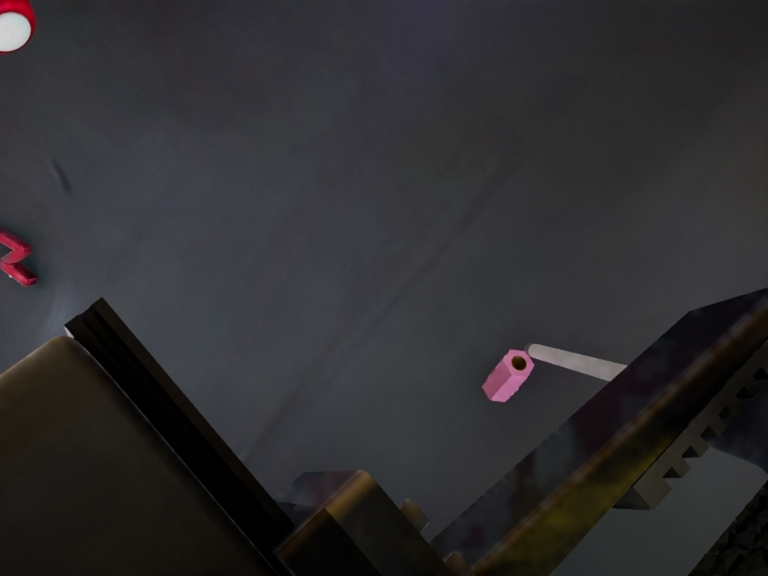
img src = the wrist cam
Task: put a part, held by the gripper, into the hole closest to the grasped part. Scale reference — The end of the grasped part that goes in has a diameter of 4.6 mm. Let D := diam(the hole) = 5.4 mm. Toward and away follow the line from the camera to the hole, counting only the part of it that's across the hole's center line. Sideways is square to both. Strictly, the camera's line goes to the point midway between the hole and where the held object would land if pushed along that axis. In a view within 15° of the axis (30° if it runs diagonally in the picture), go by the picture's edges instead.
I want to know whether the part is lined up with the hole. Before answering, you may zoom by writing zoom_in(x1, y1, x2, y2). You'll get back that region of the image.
zoom_in(460, 270, 580, 390)
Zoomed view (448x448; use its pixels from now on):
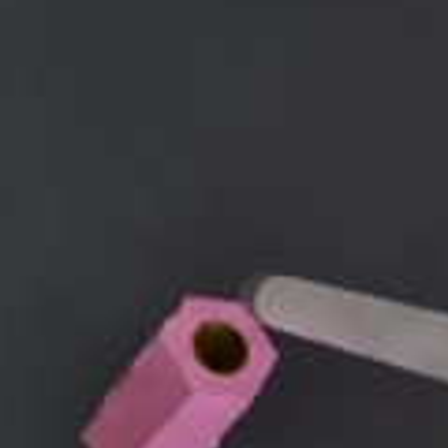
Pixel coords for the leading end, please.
(247, 292)
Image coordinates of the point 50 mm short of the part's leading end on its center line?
(390, 332)
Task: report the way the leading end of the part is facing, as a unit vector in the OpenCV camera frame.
[-0.06, 0.01, 1.00]
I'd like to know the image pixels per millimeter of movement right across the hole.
10.8
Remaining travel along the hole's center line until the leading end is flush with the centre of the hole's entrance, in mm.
11.5 mm
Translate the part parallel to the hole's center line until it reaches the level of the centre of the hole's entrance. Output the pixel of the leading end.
(202, 344)
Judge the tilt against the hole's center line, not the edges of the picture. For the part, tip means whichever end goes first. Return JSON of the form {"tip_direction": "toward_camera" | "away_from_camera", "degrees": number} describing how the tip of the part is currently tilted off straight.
{"tip_direction": "away_from_camera", "degrees": 28.2}
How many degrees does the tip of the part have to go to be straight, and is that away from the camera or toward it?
28.2°, toward the camera
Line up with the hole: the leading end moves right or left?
Right
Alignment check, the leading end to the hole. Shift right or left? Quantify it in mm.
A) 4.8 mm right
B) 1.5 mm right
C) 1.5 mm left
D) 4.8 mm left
B
